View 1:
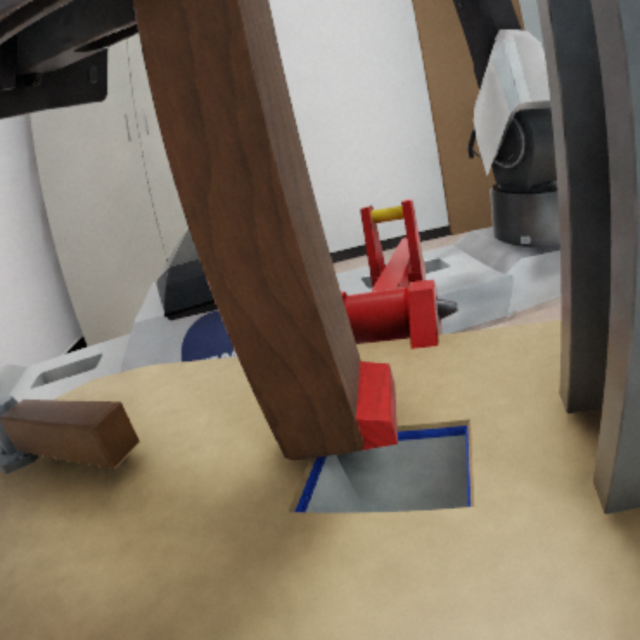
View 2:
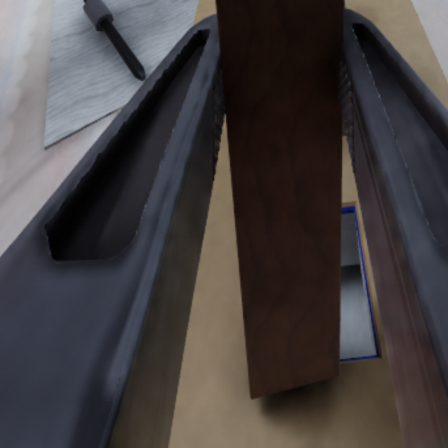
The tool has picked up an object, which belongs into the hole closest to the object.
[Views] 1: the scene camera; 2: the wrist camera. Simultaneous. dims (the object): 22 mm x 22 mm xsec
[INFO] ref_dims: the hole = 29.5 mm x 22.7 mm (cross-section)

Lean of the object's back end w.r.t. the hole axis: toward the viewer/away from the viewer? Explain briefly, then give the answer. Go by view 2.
If it were straight, the object would be seen about 24° from end-on
It's seen about 22° from end-on
Its back end leans 24 - 22 = 2° toward the viewer, so its leading end points away from the viewer
Answer: toward
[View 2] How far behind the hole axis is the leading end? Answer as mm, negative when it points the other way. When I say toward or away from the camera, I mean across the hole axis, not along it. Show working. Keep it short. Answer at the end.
View 2: leading end at (288, 321), hole at (325, 274)
View 1: leading end at (345, 421), hole at (386, 464)
Let g be the gap along the axis, d the offset away from view 2's camera, and s the offset to the right in view 2
s ≈ -12.3 mm
In view 2 it looks -6.3 mm out along the axis: 0.44 g + 0.9 d + 0.07 s = -6.3
In view 1 it looks 10.7 mm out along the axis: 0.78 g - 0.08 d - 0.62 s = 10.7
Solving: g = 3.2 mm, d = -7.6 mm
Answer: -7.6
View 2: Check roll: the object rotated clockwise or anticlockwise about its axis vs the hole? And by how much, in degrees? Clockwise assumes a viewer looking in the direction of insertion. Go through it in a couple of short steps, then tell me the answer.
Across its leading end, its midline runs from (248, 331) to (327, 311)
Matched to the hole, that would run from (248, 323) to (328, 319)
So it's rolled about 7° anticlockwise
Answer: anticlockwise, 7°
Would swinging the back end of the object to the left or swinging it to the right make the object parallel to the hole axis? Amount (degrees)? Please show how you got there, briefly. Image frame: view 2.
Leading end at (288, 321)
50 mm back along its center line: (282, 190)
If it were straight, that would be at (262, 184)
The difference has a component of 20.0 px to the right
At about 4.3 px/mm, that's 20.0 / 4.3 = 4.7 mm
Its back end leans asin(4.7 / 50) = 5° that way, so its leading end points to the left
Answer: left, 5°
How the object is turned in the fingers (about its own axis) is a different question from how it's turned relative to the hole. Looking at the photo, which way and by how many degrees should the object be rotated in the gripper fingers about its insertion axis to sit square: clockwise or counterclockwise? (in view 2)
clockwise, 8°
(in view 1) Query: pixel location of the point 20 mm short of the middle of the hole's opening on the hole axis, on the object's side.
(363, 372)
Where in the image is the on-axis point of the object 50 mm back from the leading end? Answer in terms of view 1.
(268, 182)
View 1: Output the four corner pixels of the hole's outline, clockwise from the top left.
(323, 431), (468, 420), (472, 505), (289, 511)
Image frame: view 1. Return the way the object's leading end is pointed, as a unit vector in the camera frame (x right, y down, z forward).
[0.19, 0.88, 0.43]
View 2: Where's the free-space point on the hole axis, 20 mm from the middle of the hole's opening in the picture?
(317, 225)
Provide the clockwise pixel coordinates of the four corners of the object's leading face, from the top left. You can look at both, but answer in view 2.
(245, 273), (317, 256), (338, 379), (251, 402)
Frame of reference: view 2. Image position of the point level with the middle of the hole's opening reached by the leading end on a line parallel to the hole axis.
(289, 329)
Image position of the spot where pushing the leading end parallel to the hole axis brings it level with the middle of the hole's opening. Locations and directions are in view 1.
(349, 433)
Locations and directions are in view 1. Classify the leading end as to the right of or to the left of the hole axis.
left
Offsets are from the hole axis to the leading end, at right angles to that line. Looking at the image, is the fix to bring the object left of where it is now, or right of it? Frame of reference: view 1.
The fix is to bring it right.
